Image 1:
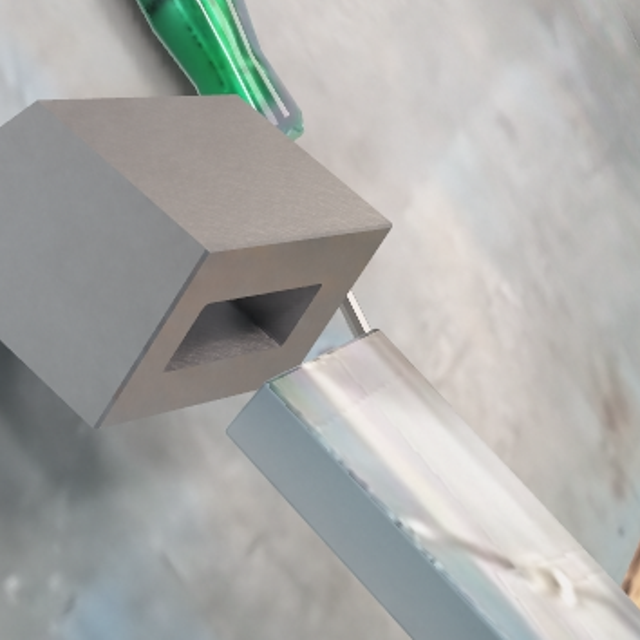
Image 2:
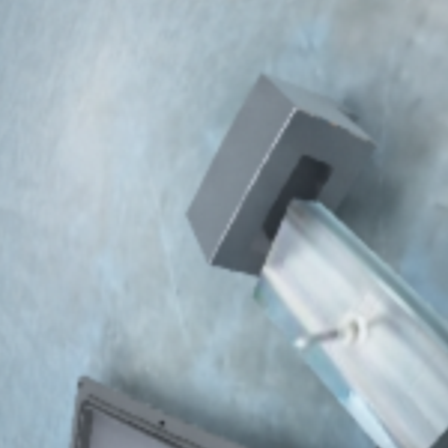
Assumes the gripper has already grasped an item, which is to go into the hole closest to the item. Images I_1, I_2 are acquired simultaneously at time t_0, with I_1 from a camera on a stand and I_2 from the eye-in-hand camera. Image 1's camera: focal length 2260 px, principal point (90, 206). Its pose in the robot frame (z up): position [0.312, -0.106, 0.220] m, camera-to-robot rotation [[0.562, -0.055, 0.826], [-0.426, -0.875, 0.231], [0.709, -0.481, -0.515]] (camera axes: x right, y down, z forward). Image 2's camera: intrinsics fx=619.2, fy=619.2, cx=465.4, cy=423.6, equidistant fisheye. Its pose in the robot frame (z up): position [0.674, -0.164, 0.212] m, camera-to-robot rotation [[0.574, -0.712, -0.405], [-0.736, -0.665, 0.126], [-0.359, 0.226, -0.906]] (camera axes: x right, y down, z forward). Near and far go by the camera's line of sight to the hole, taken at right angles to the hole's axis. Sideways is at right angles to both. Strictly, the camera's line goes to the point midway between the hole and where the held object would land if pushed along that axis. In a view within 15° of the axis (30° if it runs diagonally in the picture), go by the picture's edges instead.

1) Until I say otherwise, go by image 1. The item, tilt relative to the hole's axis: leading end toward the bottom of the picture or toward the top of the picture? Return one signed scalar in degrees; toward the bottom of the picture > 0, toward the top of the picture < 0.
-5.8

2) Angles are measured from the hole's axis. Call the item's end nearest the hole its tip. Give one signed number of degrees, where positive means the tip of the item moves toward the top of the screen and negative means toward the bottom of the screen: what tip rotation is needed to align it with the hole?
-5.8

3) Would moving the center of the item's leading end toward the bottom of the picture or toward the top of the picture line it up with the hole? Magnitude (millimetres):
down, 0.1 mm

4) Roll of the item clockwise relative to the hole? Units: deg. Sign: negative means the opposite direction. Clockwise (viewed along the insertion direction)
-5.6

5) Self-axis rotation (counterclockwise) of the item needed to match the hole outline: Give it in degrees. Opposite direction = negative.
-5.6

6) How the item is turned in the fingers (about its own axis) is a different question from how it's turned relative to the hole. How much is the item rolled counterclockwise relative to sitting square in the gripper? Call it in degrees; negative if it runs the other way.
5.8

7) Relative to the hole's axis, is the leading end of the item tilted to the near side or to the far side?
near side

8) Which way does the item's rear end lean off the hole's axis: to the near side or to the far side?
far side

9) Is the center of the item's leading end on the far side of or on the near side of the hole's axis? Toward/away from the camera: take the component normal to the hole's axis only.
near side

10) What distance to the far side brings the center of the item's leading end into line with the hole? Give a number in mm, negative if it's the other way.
9.2
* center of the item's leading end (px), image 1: (300, 374)
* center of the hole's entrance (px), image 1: (245, 326)
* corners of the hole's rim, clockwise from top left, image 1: (205, 303), (323, 283), (281, 347), (161, 373)
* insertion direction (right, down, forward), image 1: [-0.68, -0.61, 0.42]
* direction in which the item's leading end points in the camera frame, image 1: [-0.63, -0.70, 0.32]
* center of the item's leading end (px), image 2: (284, 249)
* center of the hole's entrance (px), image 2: (291, 208)
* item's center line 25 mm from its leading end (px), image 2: (324, 292)
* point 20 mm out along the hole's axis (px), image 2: (313, 238)
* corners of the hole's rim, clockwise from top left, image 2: (303, 153), (335, 167), (281, 258), (248, 249)
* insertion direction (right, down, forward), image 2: [-0.53, -0.70, 0.48]
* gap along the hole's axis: 14.8 mm
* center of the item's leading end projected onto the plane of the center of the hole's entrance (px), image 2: (269, 226)
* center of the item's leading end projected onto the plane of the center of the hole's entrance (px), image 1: (230, 312)
